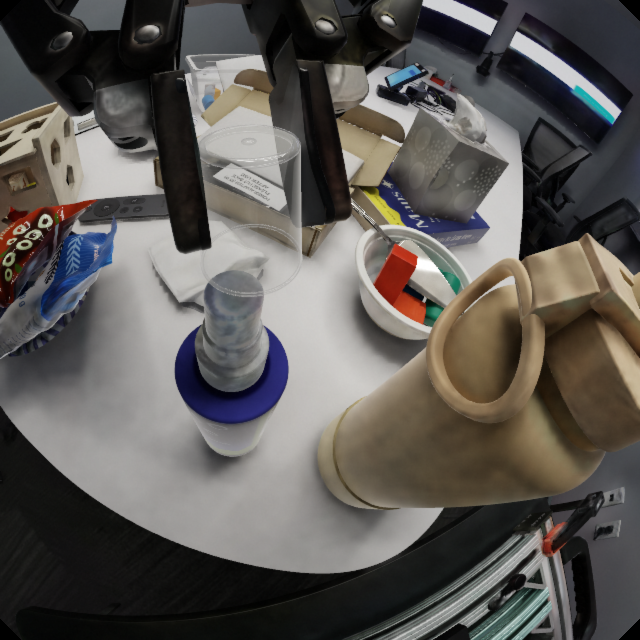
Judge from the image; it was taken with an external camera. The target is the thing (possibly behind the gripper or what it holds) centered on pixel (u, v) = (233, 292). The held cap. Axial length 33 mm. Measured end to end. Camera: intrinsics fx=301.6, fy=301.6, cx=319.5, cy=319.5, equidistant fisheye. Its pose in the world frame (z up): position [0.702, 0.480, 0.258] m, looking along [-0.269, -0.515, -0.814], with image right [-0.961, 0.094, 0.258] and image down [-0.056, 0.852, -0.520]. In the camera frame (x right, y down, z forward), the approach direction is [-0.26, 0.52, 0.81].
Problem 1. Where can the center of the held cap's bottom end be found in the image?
(251, 257)

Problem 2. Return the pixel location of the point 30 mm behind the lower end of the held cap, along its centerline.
(248, 153)

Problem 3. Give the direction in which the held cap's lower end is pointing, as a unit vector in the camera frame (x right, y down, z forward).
[-0.13, 0.56, 0.82]

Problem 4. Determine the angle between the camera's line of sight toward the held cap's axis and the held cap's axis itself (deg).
46°

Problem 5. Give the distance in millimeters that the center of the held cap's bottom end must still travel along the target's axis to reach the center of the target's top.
10.0 mm

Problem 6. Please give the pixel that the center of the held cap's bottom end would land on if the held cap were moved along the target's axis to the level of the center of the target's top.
(248, 280)

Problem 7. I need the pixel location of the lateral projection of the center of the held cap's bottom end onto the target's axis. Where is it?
(235, 269)

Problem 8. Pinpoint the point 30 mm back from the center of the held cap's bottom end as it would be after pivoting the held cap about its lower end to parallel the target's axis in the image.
(266, 157)

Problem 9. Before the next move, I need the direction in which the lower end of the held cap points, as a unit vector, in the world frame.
[-0.12, 0.05, -0.99]

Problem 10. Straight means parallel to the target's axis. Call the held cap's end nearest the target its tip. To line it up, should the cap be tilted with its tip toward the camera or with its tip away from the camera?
Tilt it 3° with its tip away from the camera.

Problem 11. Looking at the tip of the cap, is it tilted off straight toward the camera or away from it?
Toward

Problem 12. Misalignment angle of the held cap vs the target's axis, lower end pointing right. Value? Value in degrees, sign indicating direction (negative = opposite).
7

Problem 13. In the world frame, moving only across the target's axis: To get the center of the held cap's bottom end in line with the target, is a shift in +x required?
Yes

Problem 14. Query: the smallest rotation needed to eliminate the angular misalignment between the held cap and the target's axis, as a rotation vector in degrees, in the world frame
[-3, -7, 0]

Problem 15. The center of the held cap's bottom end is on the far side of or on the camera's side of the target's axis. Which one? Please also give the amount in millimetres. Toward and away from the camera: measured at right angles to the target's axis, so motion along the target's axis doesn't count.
Far side, 4.6 mm

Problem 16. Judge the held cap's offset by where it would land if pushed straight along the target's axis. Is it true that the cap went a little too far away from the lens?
Yes
